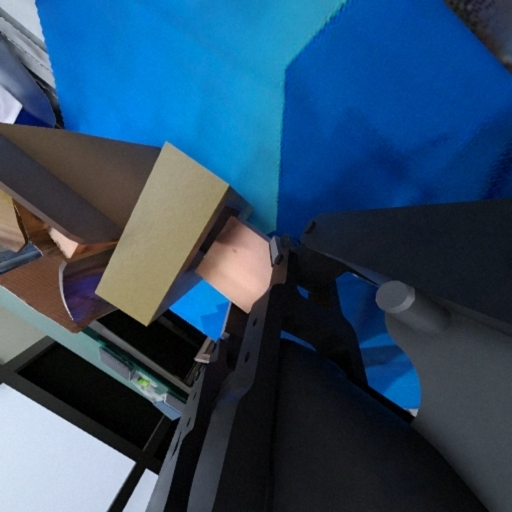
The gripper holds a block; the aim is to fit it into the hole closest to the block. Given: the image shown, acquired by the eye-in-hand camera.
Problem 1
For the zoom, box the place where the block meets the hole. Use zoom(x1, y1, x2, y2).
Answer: zoom(150, 150, 300, 300)
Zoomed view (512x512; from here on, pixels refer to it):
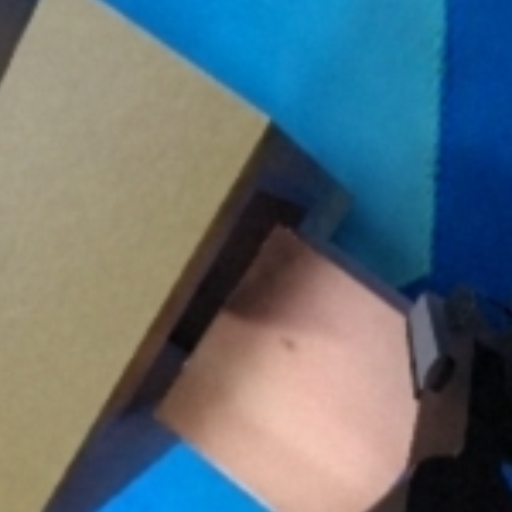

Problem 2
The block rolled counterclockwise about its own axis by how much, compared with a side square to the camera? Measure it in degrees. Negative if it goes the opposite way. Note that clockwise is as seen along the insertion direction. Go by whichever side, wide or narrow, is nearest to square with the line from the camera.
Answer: 14.4

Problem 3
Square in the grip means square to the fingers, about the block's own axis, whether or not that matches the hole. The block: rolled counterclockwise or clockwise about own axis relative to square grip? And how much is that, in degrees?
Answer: 10.2 deg clockwise

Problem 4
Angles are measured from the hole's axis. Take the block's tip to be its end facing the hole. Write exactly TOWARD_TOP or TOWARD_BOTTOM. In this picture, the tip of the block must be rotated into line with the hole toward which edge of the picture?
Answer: TOWARD_BOTTOM

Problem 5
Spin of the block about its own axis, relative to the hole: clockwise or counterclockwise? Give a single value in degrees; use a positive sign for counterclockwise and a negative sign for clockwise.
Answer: -0.7

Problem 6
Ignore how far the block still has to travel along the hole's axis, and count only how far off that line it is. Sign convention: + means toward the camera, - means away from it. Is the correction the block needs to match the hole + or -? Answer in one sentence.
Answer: The correction is +.

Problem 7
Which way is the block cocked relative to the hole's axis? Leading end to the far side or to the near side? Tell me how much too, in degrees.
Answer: 5.5 deg to the far side
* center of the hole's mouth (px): (228, 299)
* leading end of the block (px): (253, 317)
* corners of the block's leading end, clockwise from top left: (277, 222), (331, 242), (237, 380), (149, 416)
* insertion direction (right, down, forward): [-0.83, -0.56, -0.04]
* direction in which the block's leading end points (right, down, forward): [-0.80, -0.60, 0.06]
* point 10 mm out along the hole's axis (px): (265, 324)
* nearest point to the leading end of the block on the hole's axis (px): (247, 312)
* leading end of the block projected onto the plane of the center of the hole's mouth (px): (235, 305)
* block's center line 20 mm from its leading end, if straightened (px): (321, 363)
